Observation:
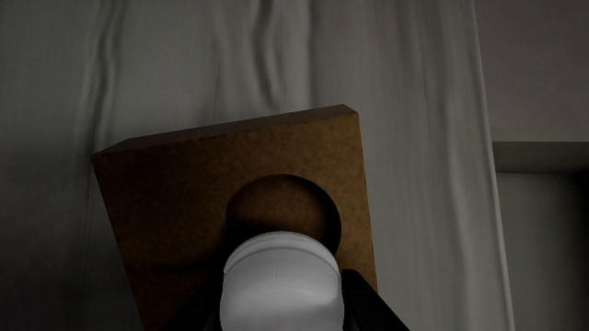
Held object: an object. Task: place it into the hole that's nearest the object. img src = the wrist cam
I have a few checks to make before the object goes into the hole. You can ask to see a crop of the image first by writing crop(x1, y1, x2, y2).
crop(170, 91, 410, 331)
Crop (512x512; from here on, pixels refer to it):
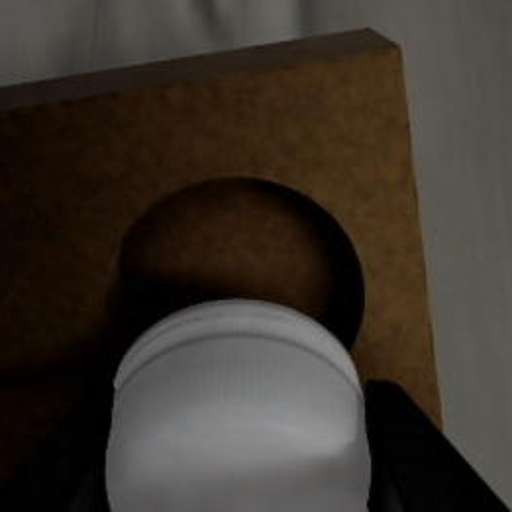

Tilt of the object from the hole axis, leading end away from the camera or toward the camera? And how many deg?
9.3° toward

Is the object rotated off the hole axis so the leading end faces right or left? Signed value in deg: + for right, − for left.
-0.4

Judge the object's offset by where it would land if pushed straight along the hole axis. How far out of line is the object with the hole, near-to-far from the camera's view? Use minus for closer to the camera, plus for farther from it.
+10.1 mm

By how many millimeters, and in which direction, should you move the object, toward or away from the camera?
10.1 mm toward the camera

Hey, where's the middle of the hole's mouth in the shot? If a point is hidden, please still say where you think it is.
[235, 301]

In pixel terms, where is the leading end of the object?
[236, 401]

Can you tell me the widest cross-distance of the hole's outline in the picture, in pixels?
259

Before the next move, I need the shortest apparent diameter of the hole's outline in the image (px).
236

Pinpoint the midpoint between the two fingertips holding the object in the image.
[236, 429]

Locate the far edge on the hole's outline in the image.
[234, 415]

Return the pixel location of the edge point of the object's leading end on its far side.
[235, 491]

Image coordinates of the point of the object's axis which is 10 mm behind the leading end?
[236, 459]

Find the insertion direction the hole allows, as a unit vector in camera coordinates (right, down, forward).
[-0.03, -0.26, 0.97]

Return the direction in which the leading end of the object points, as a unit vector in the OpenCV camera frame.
[-0.03, -0.41, 0.91]

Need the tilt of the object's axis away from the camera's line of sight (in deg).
41.6

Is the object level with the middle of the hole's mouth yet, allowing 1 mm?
No

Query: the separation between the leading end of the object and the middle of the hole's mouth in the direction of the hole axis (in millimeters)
8.8

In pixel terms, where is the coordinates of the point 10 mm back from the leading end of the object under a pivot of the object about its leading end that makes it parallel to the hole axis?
[236, 448]

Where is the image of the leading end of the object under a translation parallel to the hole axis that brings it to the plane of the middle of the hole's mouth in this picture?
[237, 366]
